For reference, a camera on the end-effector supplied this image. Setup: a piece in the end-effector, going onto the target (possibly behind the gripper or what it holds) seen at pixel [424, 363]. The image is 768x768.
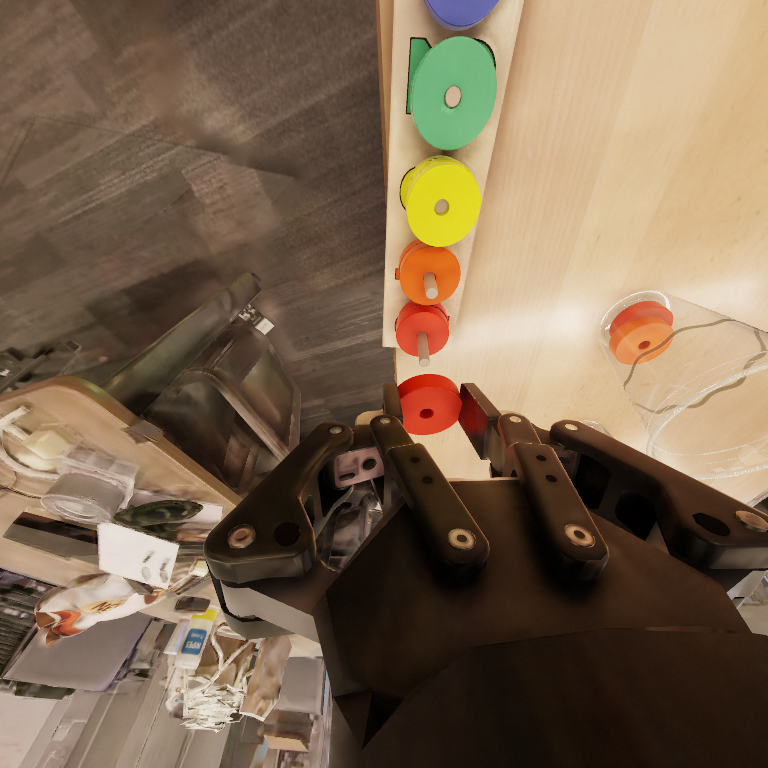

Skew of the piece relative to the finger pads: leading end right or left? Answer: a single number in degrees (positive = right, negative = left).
-0.4
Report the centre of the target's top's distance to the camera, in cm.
19.6 cm
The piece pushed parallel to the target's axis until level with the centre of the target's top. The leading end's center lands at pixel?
[421, 362]
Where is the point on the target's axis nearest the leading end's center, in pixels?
[428, 400]
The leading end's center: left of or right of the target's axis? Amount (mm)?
2.1 mm left
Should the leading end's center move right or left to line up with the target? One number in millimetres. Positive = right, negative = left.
+2.1
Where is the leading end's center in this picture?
[424, 399]
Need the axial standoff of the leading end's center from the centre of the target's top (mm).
32.8
